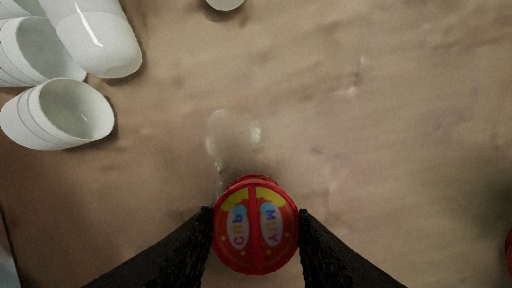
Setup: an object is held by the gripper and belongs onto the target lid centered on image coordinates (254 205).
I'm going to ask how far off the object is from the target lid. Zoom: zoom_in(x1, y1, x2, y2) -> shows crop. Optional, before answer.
zoom_in(190, 138, 340, 288)
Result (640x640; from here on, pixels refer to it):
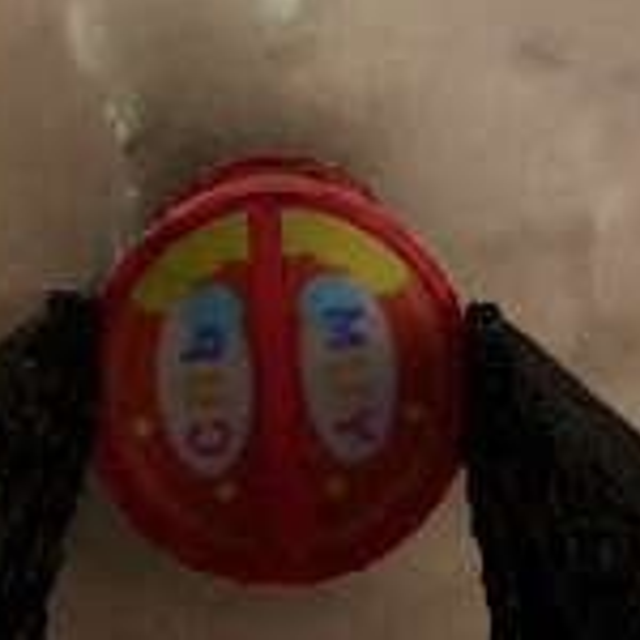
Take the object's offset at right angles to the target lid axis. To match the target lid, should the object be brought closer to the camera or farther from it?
Farther
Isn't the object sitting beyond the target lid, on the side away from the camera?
No
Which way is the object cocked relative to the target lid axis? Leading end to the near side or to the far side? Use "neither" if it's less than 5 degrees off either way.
neither
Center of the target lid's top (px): [274, 289]
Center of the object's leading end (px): [278, 365]
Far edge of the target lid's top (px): [273, 427]
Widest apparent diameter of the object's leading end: 382 px
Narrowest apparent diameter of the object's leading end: 372 px
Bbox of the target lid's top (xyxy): [139, 153, 409, 426]
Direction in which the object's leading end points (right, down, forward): [0.00, 0.04, 1.00]
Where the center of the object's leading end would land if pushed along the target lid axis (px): [278, 275]
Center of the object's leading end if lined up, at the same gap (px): [272, 384]
